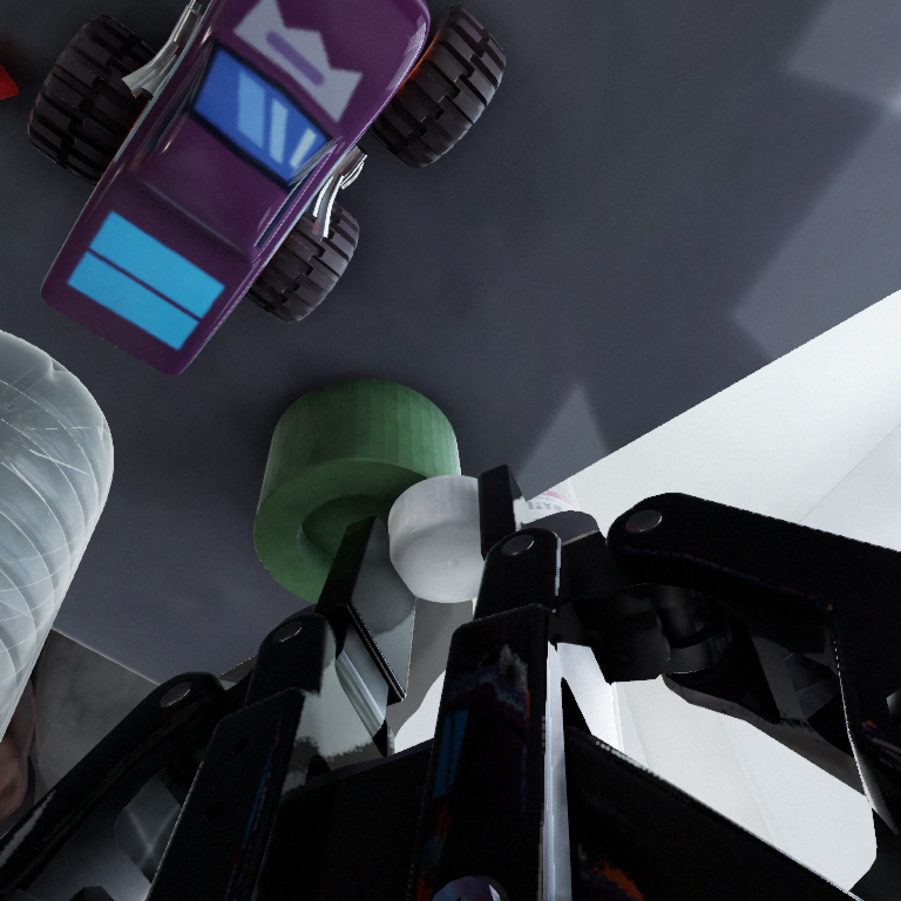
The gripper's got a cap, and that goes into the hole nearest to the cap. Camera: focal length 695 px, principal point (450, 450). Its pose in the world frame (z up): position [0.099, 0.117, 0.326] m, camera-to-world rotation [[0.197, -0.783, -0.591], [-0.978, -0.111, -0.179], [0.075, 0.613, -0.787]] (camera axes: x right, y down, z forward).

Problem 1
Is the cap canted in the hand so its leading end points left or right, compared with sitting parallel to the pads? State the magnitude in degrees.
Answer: Right, 1.6°

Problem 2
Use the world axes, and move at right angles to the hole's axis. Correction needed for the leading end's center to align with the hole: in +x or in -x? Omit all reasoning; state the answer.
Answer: -x

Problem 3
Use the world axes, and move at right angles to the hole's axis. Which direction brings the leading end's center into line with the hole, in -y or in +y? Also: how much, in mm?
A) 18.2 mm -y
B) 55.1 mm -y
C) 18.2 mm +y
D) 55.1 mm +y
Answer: C

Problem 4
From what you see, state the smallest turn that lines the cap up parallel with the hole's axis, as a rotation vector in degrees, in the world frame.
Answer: [0, 0, 0]

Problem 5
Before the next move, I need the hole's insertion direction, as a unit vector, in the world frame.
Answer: [0.00, 0.00, -1.00]

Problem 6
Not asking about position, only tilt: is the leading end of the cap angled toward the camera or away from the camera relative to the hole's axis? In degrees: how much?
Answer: Away, 0.2°

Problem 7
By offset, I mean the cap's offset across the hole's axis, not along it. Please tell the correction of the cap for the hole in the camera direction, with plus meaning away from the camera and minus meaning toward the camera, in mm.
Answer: +7.5 mm

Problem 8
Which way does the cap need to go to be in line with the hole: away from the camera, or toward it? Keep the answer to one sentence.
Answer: It needs to go away from the camera.

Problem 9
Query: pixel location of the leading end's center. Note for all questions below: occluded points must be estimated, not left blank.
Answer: (448, 521)

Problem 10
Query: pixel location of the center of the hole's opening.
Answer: (362, 542)

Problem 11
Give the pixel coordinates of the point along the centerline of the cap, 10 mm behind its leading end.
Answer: (452, 554)

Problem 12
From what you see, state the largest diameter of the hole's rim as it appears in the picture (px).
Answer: 129 px

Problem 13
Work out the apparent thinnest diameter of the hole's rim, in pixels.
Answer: 92 px

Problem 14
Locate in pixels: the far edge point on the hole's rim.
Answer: (366, 586)

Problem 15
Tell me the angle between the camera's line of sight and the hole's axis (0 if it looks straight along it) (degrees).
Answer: 45.3°

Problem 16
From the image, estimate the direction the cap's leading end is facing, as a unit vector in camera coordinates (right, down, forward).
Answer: [-0.08, -0.61, 0.79]

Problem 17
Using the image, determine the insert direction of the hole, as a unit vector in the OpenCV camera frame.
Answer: [-0.07, -0.61, 0.79]

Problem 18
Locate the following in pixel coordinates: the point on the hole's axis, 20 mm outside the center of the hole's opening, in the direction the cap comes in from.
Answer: (360, 611)

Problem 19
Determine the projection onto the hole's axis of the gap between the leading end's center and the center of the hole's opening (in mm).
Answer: 2.0 mm

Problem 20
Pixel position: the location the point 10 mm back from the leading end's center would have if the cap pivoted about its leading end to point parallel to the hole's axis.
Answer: (452, 554)

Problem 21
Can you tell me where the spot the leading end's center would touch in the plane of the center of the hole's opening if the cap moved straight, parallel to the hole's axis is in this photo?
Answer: (448, 515)
